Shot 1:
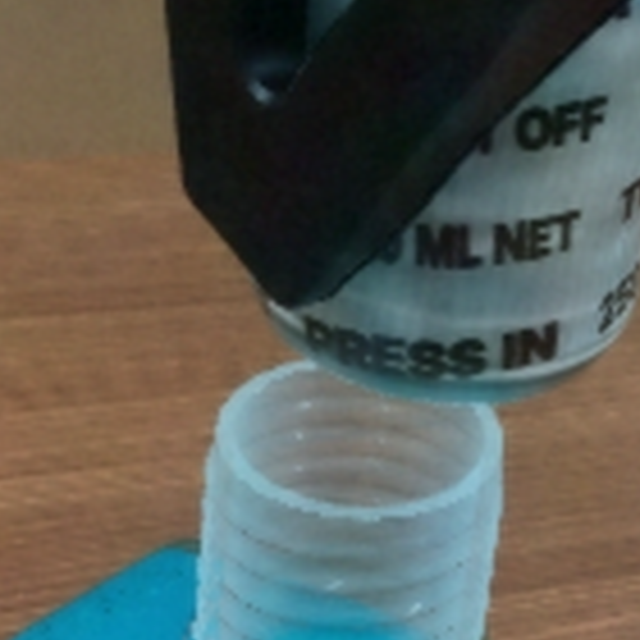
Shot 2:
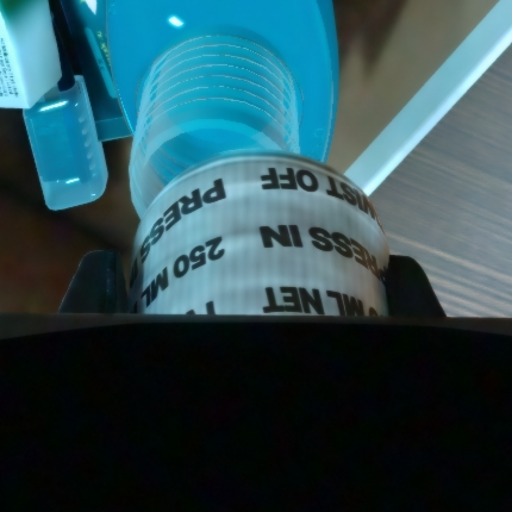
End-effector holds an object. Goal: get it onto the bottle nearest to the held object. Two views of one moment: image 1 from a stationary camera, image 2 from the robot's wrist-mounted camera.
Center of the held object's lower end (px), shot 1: (434, 297)
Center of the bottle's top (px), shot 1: (362, 431)
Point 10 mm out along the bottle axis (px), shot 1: (373, 326)
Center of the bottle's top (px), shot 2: (213, 191)
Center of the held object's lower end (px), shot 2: (259, 236)
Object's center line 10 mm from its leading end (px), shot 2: (260, 289)
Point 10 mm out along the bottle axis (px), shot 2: (210, 234)
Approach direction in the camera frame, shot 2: [0.01, -0.60, 0.80]
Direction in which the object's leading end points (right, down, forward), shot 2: [0.00, -0.67, 0.75]
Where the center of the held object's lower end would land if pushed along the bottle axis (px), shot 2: (260, 190)
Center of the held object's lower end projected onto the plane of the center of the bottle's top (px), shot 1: (421, 404)
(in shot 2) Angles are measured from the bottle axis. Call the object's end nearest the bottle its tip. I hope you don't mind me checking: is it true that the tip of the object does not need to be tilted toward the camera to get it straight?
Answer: Yes
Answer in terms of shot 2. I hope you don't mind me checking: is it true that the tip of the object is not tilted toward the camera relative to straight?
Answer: No
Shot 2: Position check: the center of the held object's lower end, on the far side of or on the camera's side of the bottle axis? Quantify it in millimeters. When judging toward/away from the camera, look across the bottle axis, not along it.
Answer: Camera's side, 0.5 mm
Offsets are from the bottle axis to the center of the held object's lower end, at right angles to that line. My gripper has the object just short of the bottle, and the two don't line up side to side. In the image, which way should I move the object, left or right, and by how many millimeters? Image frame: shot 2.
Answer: Left, 6.5 mm
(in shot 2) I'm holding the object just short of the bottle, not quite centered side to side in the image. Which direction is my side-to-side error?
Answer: Rightward.
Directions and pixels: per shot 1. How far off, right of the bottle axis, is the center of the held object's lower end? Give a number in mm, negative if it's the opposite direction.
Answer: +4.6
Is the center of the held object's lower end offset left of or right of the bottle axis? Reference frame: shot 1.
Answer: Right
